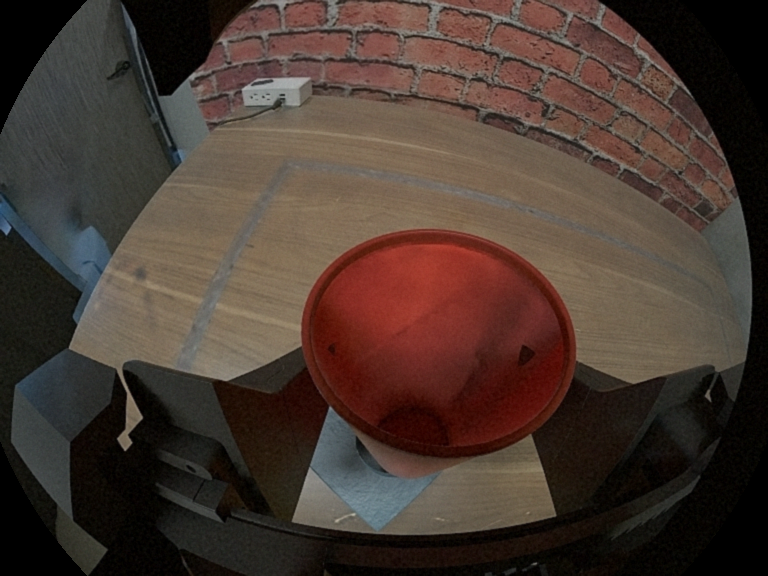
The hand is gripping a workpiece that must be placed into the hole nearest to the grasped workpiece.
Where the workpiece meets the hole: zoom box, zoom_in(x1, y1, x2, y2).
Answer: zoom_in(290, 146, 720, 576)
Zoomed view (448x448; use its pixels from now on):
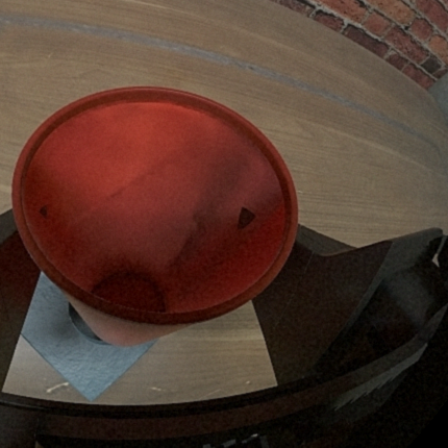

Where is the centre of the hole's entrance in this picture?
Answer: [109, 307]

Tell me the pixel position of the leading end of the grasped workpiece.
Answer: [125, 308]

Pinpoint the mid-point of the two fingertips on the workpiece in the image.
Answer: [140, 208]

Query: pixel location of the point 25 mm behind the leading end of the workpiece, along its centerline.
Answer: [128, 298]

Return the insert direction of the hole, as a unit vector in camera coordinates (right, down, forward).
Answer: [-0.10, 0.49, 0.87]

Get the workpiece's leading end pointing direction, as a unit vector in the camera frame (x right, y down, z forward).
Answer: [0.01, 0.71, 0.71]

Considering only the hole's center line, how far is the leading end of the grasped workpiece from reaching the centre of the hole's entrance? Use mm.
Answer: Hard to tell from nearly end-on: about 10 to 33 mm. A side view would settle it.

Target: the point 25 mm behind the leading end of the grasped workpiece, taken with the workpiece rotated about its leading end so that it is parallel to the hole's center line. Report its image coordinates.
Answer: [134, 309]

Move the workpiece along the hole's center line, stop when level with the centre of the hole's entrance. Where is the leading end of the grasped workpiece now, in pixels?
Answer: [119, 308]

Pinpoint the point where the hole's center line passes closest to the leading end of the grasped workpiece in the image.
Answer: [114, 307]

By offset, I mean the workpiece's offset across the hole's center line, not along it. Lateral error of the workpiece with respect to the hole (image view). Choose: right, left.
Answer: Right

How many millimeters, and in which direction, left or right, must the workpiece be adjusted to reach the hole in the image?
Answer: 8 mm, left

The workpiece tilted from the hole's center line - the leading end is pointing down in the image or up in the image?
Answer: down

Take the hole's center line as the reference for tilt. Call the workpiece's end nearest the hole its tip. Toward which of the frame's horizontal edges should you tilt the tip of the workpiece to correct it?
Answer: Toward the top edge

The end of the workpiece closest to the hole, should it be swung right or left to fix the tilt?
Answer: It should be swung left.

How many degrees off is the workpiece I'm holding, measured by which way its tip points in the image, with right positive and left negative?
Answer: 6°
